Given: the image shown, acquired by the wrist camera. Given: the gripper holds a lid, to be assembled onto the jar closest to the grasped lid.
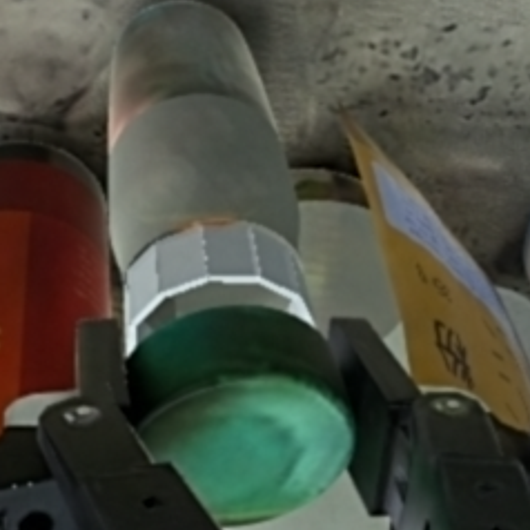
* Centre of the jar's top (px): (220, 342)
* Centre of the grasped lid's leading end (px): (225, 388)
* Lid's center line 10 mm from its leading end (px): (232, 428)
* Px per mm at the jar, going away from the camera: 3.4
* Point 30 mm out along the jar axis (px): (237, 474)
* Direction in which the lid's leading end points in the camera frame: [-0.01, -0.65, 0.76]
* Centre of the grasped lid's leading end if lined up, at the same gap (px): (226, 390)
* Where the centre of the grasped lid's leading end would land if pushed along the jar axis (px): (219, 340)
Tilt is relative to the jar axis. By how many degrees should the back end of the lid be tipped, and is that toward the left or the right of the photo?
2°, toward the left.
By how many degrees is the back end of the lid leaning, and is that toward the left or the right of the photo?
2°, toward the right.
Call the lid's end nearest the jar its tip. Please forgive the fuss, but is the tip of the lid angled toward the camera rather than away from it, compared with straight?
No
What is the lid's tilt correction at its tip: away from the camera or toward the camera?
The tip needs 6° toward the camera.
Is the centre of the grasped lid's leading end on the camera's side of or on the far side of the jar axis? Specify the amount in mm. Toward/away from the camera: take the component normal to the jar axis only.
0.6 mm to the camera's side
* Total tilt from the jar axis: 7°
